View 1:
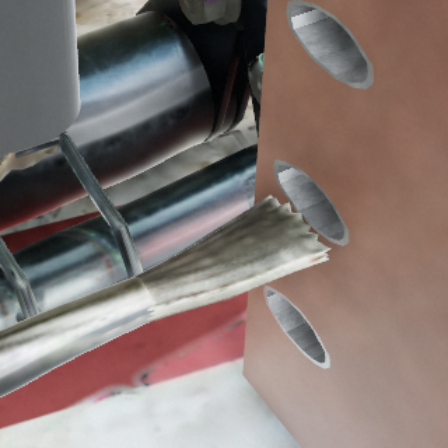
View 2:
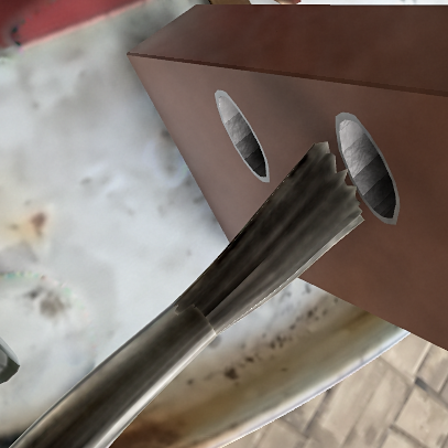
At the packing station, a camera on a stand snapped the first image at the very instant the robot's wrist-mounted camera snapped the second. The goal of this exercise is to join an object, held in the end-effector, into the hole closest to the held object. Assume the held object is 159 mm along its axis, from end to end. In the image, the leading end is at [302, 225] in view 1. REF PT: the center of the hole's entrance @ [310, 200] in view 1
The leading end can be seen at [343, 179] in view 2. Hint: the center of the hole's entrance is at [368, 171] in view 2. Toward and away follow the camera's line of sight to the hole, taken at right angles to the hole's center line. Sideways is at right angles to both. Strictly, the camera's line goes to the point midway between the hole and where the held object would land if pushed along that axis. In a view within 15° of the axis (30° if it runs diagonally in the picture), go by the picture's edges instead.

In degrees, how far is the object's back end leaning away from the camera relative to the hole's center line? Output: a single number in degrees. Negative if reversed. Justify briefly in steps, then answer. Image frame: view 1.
Leading end at [302, 225]
50 mm back along its center line: [26, 346]
If it were straight, that would be at [27, 347]
The difference has a component of 0.8 px further from the camera
At about 1.41 px/mm, that's 0.8 / 1.41 = 0.6 mm
Its back end leans asin(0.6 / 50) = 1° that way, so its leading end points nearer to the camera
Answer: 1
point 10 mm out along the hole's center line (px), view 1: [260, 222]
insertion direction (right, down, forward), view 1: [0.85, -0.33, 0.42]
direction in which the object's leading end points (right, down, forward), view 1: [0.85, -0.33, 0.41]
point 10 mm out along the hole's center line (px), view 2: [323, 212]
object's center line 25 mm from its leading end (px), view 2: [225, 284]
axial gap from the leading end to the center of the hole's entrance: 1.9 mm
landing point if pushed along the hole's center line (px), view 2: [351, 171]
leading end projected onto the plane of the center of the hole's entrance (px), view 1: [311, 221]
